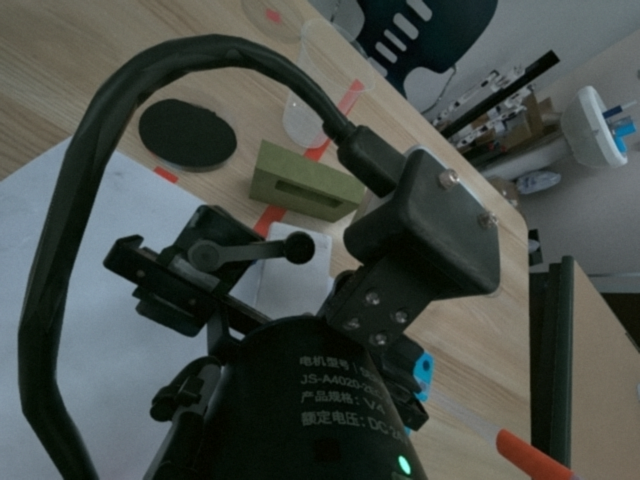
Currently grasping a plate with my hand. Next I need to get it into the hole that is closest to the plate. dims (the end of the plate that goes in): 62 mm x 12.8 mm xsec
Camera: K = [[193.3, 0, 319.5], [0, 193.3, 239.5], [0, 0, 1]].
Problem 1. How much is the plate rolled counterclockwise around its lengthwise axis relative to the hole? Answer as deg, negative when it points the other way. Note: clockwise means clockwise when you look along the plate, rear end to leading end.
0
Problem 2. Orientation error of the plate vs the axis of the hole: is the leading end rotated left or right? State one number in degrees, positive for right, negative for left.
0
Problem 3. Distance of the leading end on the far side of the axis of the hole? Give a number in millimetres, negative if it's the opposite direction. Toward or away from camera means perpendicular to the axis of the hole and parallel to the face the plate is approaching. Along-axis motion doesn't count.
10.9
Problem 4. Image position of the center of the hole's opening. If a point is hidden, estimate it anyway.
(309, 195)
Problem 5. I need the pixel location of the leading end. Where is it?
(302, 229)
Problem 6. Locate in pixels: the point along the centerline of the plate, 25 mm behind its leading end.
(298, 254)
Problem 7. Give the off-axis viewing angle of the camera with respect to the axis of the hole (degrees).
61
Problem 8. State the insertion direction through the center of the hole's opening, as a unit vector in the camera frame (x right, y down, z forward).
[0.12, -0.95, 0.29]
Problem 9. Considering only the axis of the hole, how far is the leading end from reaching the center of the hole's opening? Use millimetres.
32.2 mm
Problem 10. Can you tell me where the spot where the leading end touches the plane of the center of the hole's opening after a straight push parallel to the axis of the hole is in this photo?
(307, 200)
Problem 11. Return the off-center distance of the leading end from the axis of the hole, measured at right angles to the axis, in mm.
11.0
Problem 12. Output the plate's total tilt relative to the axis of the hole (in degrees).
0
